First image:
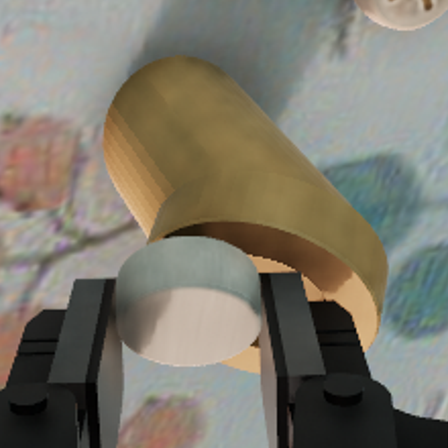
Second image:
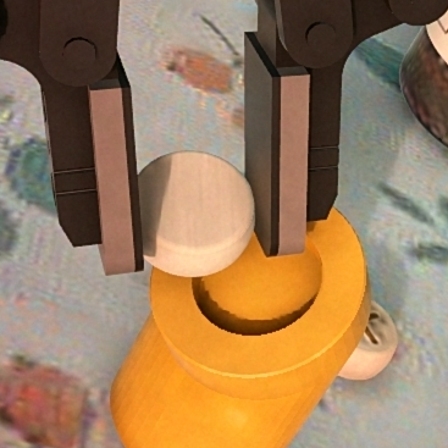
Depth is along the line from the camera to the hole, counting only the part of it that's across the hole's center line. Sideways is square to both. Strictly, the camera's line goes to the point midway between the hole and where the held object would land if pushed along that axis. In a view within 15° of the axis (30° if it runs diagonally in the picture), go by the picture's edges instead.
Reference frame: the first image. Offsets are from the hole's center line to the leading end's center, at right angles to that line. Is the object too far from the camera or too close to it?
Too close to the camera, by 9.1 mm.

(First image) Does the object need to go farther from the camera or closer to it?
Farther from the camera, by 9.1 mm.

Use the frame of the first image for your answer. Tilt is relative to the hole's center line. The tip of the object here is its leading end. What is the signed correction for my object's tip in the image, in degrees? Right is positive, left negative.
16.0°

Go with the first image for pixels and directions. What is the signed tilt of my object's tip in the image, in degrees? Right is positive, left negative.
-16.0°

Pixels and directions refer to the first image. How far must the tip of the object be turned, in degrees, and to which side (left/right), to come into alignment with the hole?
16.0 degrees, right

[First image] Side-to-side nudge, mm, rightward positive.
12.2 mm

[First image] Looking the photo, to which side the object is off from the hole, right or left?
Left

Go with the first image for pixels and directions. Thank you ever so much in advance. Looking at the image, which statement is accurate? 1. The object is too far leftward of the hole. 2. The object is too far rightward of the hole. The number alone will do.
1
